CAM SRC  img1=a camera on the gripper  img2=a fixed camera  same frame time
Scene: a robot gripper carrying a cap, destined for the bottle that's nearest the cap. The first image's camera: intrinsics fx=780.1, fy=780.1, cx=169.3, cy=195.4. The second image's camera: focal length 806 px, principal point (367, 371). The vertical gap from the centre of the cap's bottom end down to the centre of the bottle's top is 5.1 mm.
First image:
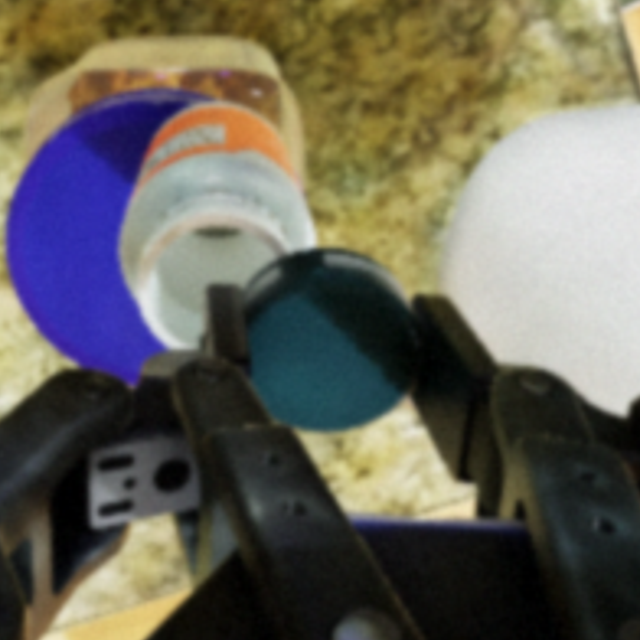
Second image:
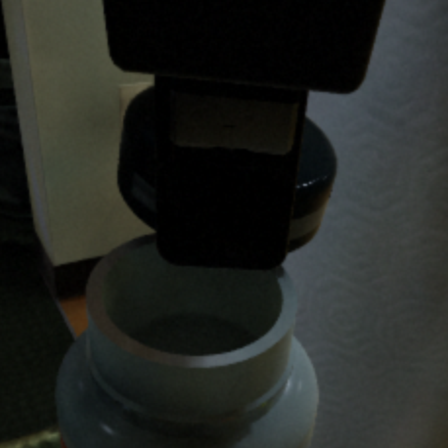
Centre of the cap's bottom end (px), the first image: (320, 324)
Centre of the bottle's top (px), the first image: (217, 291)
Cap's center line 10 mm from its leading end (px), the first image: (326, 351)
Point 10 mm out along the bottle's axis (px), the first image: (217, 310)
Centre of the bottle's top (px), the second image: (194, 292)
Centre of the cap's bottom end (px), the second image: (222, 195)
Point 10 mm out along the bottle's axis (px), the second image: (195, 247)
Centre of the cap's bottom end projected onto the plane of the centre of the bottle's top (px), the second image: (221, 217)
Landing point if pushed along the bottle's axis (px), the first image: (317, 313)

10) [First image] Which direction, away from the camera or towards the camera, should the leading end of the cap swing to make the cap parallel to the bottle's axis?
Away

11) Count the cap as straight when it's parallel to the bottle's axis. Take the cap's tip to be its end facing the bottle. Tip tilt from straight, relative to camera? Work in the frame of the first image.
7.7° toward the camera.

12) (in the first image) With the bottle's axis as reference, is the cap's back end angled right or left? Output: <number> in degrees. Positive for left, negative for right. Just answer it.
0.0

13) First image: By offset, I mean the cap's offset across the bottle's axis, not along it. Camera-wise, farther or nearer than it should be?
Farther

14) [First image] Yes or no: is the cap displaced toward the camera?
No
